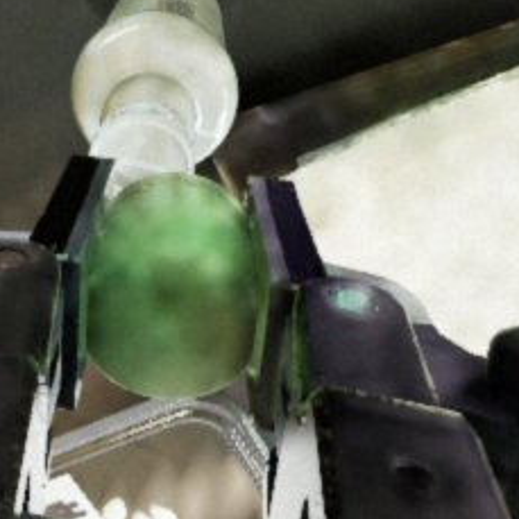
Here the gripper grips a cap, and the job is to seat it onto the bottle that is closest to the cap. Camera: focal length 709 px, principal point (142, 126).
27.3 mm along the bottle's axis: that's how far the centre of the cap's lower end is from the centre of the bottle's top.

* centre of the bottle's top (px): (133, 203)
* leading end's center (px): (175, 237)
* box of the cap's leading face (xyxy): [100, 171, 253, 298]
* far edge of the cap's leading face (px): (166, 297)
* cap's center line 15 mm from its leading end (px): (170, 298)
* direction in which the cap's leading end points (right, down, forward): [0.09, -0.44, 0.89]
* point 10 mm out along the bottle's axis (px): (129, 228)
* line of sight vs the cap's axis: 35 degrees
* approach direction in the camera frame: [0.08, -0.37, 0.93]
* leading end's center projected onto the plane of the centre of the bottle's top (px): (180, 167)

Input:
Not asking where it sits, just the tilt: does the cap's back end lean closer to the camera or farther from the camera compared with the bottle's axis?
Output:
farther

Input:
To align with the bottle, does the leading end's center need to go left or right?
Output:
left

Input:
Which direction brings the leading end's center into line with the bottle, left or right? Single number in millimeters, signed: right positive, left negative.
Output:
-8

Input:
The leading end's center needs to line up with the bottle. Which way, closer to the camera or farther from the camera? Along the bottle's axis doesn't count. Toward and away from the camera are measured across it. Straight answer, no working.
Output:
farther

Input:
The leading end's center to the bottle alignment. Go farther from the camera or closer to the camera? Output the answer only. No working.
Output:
farther
